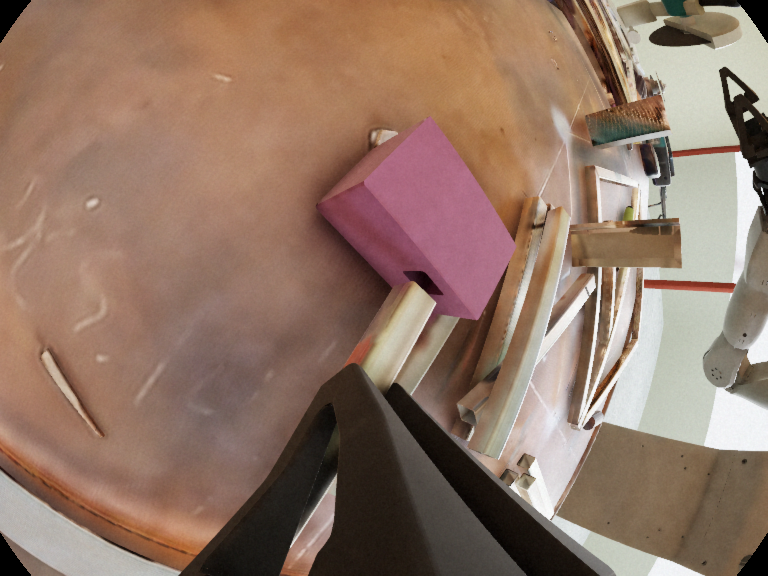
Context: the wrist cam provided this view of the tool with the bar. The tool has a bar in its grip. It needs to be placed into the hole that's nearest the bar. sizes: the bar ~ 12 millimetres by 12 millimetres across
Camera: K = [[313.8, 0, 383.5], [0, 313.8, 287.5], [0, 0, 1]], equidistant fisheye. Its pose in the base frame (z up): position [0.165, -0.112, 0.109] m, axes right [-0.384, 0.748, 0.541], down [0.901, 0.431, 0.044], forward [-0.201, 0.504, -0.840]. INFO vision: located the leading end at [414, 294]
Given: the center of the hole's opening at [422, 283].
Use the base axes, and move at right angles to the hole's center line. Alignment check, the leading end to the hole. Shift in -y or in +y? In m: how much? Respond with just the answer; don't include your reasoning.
+y, 0.001 m

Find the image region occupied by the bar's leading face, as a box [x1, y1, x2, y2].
[392, 280, 437, 307]

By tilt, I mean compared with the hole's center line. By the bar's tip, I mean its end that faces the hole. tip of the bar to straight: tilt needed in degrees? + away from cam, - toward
-6.6°

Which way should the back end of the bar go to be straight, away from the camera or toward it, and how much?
Away from the camera, 6.6 degrees.

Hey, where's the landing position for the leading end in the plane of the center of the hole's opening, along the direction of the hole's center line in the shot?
[424, 280]

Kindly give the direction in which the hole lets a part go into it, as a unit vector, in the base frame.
[-0.97, 0.25, 0.00]

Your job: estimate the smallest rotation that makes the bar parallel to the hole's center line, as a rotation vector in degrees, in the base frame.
[2, 7, 0]

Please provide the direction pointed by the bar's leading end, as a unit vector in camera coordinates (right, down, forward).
[0.49, -0.76, 0.43]

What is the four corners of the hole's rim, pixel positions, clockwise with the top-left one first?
[401, 271], [424, 271], [444, 295], [421, 293]

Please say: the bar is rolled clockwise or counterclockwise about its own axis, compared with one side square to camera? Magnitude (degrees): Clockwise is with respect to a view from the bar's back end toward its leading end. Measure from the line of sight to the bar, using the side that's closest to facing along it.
clockwise, 27.9°

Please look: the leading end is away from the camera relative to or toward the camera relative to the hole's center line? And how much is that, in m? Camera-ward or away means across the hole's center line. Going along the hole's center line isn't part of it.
toward, 0.003 m

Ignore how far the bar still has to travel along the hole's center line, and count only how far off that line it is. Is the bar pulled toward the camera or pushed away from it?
pulled

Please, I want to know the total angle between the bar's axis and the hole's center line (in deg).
7.7°
